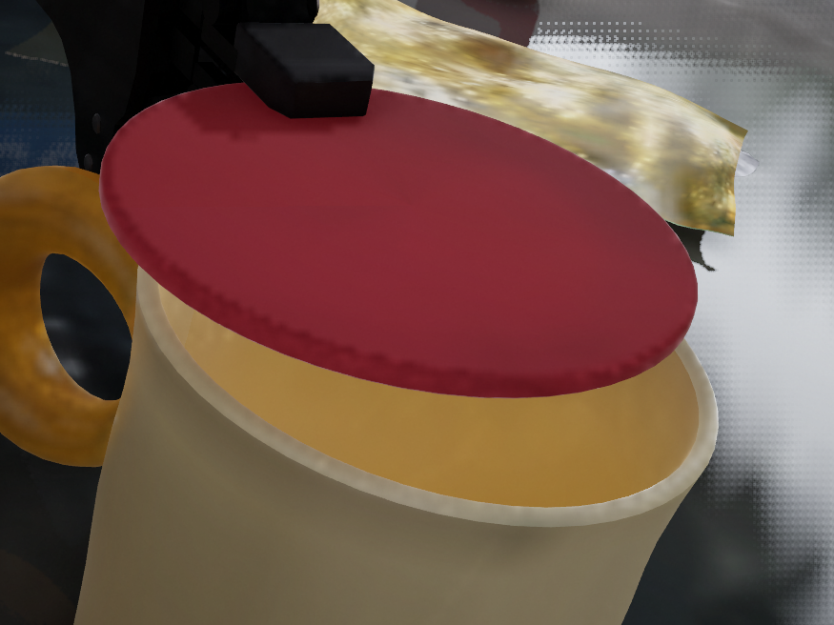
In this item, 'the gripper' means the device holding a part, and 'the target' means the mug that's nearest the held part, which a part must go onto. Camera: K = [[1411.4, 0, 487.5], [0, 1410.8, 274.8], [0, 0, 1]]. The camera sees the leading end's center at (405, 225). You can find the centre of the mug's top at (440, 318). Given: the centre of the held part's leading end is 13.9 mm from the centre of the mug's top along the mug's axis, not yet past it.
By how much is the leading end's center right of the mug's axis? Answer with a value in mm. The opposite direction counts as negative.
-10
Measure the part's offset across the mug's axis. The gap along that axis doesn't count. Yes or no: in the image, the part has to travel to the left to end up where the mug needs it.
No
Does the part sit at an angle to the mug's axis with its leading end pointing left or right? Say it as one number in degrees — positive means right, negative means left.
3
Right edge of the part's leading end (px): (693, 304)
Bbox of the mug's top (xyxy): [139, 170, 720, 516]
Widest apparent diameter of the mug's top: 603 px
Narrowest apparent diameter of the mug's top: 302 px
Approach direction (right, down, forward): [-0.30, 0.84, 0.45]
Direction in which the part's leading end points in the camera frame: [-0.24, 0.85, 0.46]
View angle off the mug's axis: 61°
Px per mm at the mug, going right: 6.4
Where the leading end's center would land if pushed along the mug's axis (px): (381, 302)
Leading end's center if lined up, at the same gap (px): (467, 242)
